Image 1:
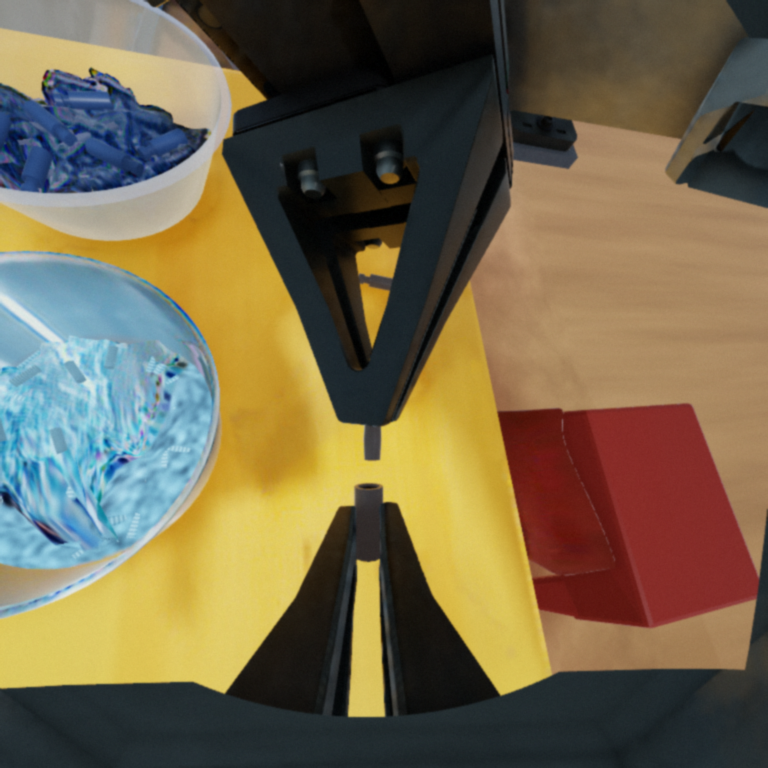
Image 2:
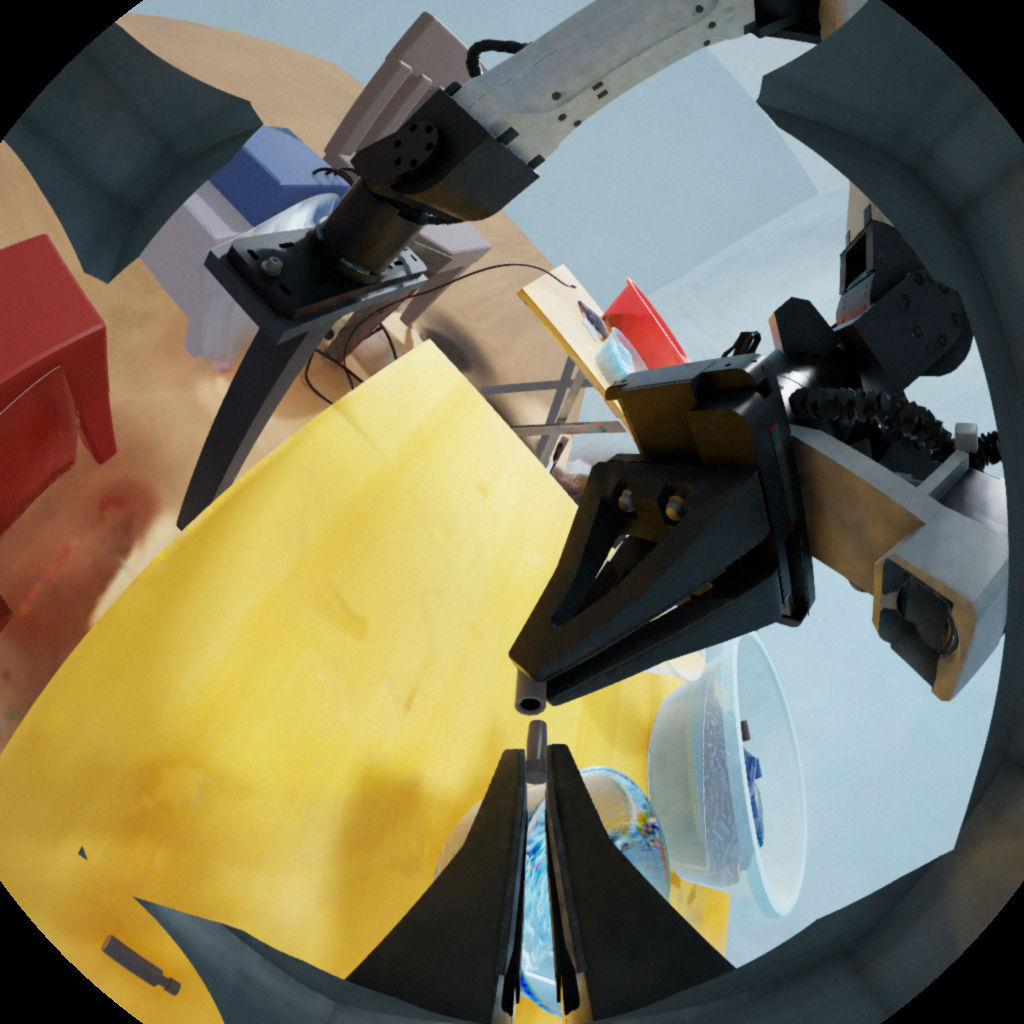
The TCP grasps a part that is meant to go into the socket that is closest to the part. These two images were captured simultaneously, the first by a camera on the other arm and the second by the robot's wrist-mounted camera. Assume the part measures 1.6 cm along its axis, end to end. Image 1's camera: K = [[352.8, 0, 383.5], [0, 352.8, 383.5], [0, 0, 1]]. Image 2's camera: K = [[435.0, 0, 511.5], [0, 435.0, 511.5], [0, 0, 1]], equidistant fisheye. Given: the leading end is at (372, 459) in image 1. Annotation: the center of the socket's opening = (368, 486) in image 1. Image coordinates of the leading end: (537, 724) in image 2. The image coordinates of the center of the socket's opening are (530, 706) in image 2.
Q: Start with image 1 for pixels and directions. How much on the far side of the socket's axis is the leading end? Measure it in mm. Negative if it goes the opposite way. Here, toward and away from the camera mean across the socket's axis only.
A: -2.9
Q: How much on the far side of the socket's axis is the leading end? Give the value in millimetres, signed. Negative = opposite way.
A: -2.9
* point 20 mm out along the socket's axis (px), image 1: (370, 418)
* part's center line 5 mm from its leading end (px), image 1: (372, 442)
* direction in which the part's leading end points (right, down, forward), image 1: [-0.01, 1.00, -0.07]
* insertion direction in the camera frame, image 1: [-0.02, 1.00, -0.07]
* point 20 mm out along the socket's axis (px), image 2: (526, 767)
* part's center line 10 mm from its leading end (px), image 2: (536, 757)
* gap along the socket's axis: 8.2 mm
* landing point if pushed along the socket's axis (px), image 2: (538, 701)
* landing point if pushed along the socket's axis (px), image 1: (371, 488)
